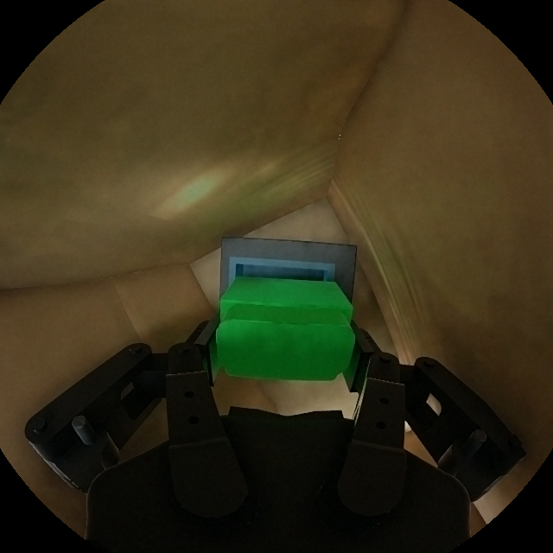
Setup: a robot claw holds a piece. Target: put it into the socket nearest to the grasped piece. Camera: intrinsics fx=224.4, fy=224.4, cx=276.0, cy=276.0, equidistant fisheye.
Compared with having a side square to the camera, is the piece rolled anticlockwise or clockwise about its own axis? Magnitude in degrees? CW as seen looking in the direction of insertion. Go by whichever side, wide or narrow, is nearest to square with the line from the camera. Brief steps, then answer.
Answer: Across its leading end, its midline runs from [236, 319] to [329, 324]
Square to the camera, that would run from [237, 321] to [329, 321]
So it's rolled about 3° clockwise
Answer: 3° clockwise
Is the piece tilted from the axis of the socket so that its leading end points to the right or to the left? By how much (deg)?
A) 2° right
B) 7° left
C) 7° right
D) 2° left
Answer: B
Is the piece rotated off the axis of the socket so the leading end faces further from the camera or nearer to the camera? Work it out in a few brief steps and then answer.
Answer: Leading end at [283, 322]
50 mm back along its center line: [283, 372]
If it were straight, that would be at [273, 357]
The difference has a component of 12.4 px further from the camera
At about 1.92 px/mm, that's 12.4 / 1.92 = 6.5 mm
Its back end leans asin(6.5 / 50) = 7° that way, so its leading end points nearer to the camera
Answer: nearer
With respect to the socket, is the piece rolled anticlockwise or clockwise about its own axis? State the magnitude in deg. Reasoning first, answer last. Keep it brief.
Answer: Across its leading end, its midline runs from [236, 319] to [329, 324]
Matched to the socket, that would run from [236, 319] to [329, 324]
So it's rolled about 0°
Answer: 0°
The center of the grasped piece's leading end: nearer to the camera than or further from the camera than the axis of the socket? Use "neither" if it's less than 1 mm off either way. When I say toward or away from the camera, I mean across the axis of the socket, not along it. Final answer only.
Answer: further
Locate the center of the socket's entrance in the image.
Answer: [278, 310]
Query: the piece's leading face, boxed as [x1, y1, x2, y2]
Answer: [236, 276, 335, 359]
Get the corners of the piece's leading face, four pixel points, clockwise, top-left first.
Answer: [236, 276], [335, 281], [323, 359], [238, 354]
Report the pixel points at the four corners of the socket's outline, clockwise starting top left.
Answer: [235, 263], [327, 270], [318, 353], [234, 344]
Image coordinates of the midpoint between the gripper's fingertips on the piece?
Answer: [283, 334]
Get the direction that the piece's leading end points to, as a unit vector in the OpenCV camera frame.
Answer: [0.03, -0.28, 0.96]
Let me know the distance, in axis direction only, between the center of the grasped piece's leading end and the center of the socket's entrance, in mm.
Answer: 9.0
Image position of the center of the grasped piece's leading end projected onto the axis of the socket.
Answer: [276, 313]
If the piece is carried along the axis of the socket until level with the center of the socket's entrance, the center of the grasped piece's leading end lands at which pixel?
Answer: [284, 318]
